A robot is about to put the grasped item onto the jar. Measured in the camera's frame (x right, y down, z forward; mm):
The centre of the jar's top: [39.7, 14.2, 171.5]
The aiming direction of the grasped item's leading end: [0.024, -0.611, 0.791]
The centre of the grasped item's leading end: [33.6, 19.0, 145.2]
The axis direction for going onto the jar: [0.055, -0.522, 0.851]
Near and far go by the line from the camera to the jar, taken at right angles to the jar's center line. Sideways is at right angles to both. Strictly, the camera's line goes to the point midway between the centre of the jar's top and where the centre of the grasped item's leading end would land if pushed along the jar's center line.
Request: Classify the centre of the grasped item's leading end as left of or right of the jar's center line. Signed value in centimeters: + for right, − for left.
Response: -0.17

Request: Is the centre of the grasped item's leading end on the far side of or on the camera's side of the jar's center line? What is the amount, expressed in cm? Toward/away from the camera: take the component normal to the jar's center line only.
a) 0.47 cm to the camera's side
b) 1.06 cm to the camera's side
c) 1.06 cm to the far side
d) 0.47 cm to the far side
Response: b

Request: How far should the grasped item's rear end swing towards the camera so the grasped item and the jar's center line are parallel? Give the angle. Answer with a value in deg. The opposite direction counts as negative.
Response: 6
